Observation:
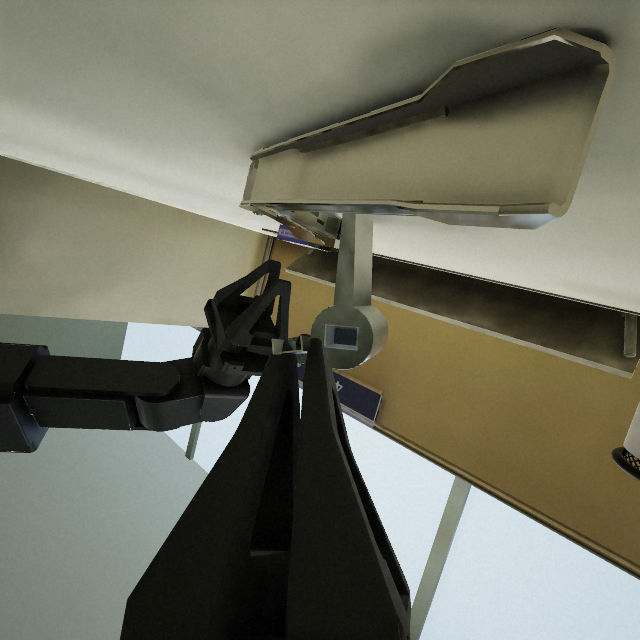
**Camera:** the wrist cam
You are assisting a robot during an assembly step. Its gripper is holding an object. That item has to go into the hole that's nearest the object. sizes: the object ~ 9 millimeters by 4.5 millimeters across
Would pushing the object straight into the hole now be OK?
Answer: No. Tilt the object's rear end 5° down in the image and 10° farther from the camera, pivoting on its leading end. Turn it 11° clockwise, as seen from its rear end. Shift the object 1.7 mm closer to the camera. Then guide it straight in.
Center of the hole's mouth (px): x=341, y=337
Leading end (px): x=307, y=346
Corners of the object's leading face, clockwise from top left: x=294, y=341, x=319, y=338, x=320, y=351, x=295, y=354
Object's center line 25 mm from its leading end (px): x=287, y=344
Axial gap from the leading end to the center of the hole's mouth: 35.6 mm
